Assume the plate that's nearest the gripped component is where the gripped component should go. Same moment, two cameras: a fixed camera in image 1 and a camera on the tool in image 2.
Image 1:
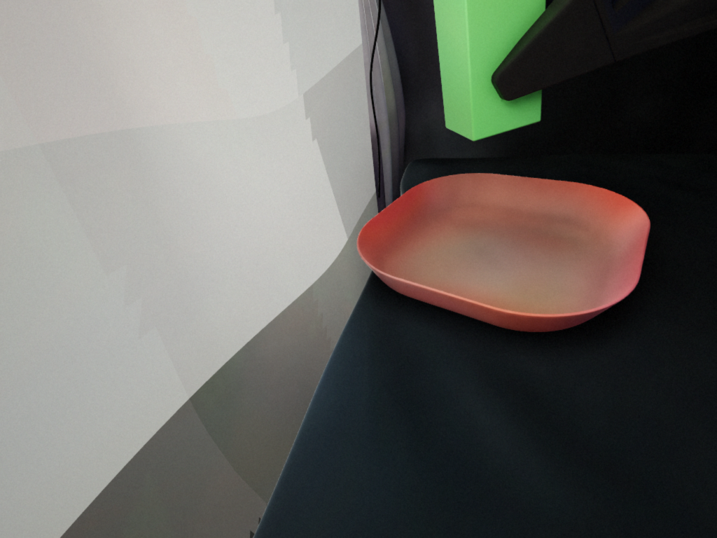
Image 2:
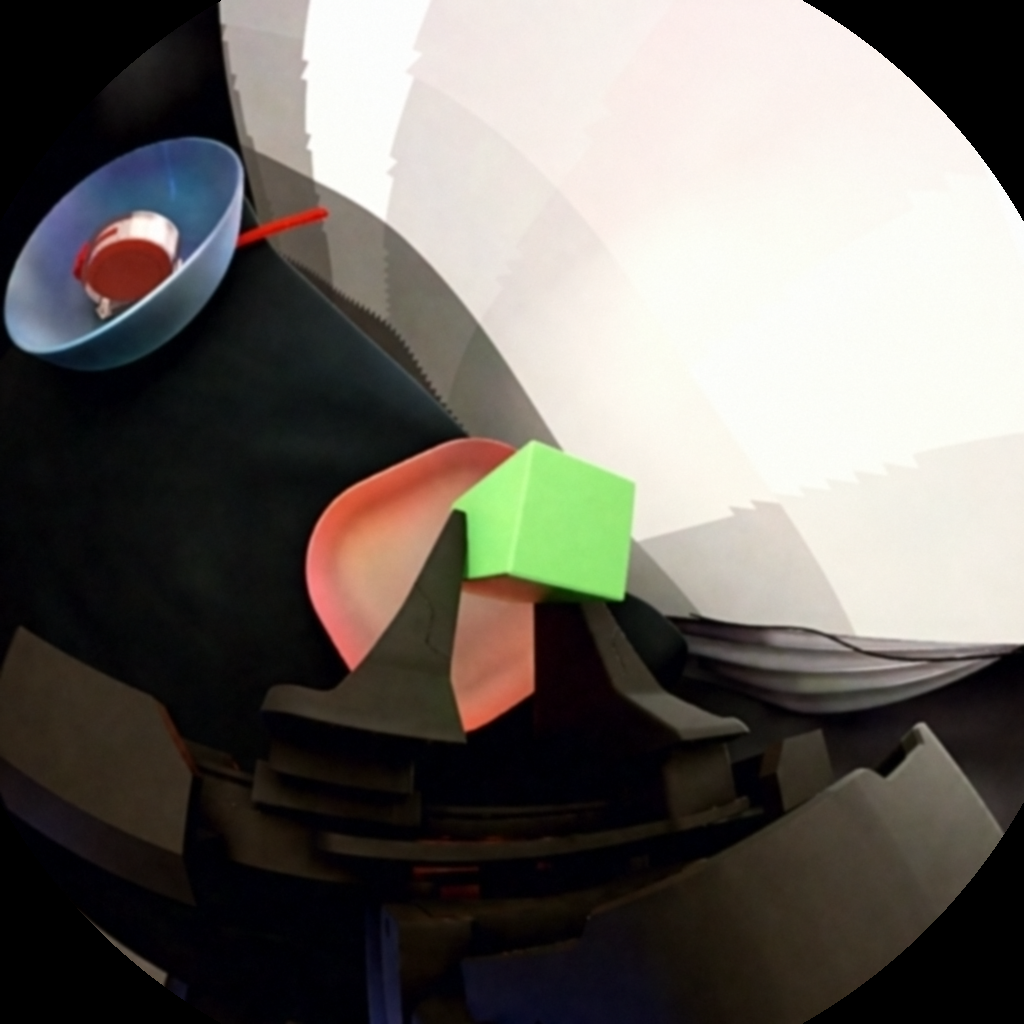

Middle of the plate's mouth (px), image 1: (494, 222)
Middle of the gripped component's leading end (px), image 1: (489, 125)
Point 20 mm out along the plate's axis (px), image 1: (496, 187)
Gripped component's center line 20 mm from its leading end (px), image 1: (488, 73)
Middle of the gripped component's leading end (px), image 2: (482, 553)
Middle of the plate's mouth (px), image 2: (464, 588)
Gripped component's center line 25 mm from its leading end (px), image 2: (512, 544)
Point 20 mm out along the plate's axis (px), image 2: (476, 590)
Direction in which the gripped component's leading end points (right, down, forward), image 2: [-0.41, 0.20, 0.89]
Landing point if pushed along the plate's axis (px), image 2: (447, 556)
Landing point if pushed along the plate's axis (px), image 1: (482, 237)

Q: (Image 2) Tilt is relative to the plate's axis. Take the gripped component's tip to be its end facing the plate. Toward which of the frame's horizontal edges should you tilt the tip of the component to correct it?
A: Toward the top edge

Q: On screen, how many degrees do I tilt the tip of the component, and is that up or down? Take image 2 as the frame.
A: 5°, up

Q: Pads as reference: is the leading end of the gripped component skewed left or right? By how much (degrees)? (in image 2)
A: Left, 1°

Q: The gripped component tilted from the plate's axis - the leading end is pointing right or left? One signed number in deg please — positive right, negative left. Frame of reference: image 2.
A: -3

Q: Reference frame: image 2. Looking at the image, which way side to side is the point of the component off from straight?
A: Left

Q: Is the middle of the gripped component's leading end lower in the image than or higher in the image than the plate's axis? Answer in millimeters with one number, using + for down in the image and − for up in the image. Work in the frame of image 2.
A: -14.8

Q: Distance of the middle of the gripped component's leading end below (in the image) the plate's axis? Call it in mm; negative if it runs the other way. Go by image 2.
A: -14.8

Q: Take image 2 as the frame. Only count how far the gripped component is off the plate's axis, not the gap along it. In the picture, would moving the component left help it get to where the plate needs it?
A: No

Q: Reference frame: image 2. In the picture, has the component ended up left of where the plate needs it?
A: Yes
